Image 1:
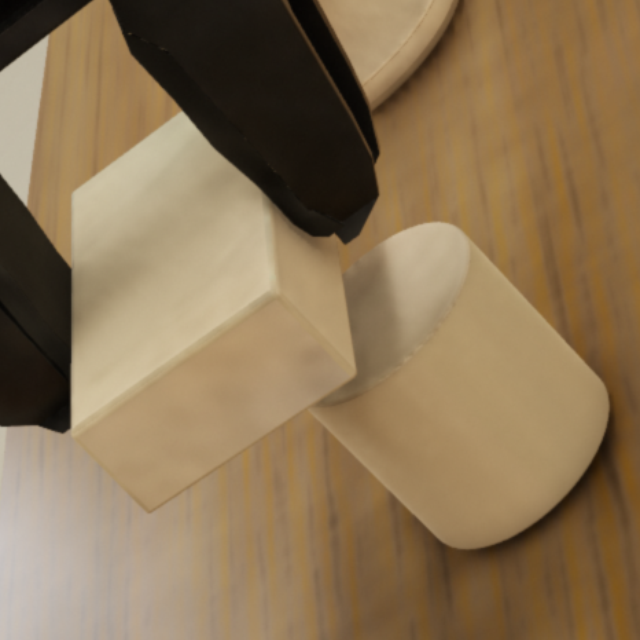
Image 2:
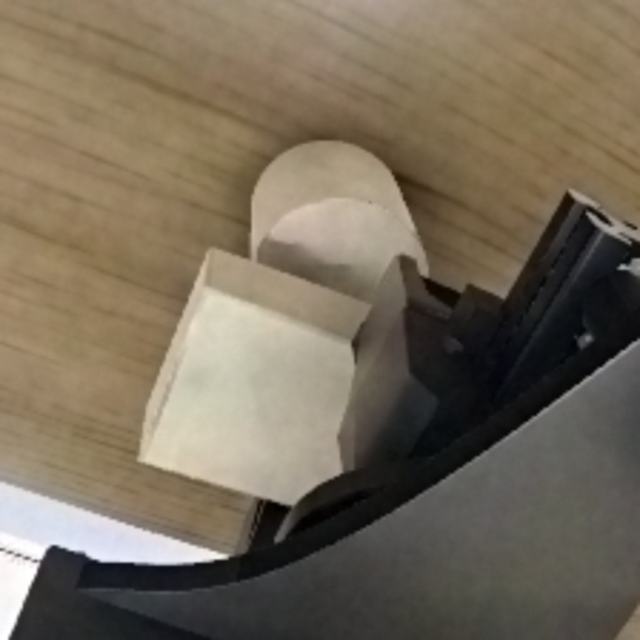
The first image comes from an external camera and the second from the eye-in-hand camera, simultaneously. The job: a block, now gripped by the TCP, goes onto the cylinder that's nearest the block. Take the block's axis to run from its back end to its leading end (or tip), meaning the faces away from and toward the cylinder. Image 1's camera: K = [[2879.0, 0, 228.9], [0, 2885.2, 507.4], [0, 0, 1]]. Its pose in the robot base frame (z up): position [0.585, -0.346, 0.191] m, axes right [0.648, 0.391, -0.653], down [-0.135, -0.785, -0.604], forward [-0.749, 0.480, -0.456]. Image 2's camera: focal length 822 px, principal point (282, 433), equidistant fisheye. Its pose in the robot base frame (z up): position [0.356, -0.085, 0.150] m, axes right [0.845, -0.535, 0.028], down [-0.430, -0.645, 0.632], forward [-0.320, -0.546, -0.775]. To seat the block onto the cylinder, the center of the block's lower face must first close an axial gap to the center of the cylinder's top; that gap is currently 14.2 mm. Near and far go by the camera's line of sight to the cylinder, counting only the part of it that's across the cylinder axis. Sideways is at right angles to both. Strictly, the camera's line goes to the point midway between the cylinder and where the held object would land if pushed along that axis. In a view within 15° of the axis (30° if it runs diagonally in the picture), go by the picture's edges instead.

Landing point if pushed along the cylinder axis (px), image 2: (349, 343)
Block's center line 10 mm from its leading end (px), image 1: (188, 260)
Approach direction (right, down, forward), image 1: [0.65, 0.60, 0.46]

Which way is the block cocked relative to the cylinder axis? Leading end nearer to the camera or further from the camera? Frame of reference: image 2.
Further

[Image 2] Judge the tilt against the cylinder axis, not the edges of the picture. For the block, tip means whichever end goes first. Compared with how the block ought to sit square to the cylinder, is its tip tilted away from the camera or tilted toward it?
Away from the camera

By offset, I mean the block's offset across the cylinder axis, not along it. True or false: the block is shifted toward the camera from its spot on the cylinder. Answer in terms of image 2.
False
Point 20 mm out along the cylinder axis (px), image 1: (272, 206)
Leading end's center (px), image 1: (240, 316)
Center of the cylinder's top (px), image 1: (376, 311)
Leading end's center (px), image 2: (357, 392)
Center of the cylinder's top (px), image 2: (340, 280)
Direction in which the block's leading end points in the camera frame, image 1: [0.62, 0.64, 0.45]
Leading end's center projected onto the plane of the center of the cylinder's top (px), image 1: (314, 389)
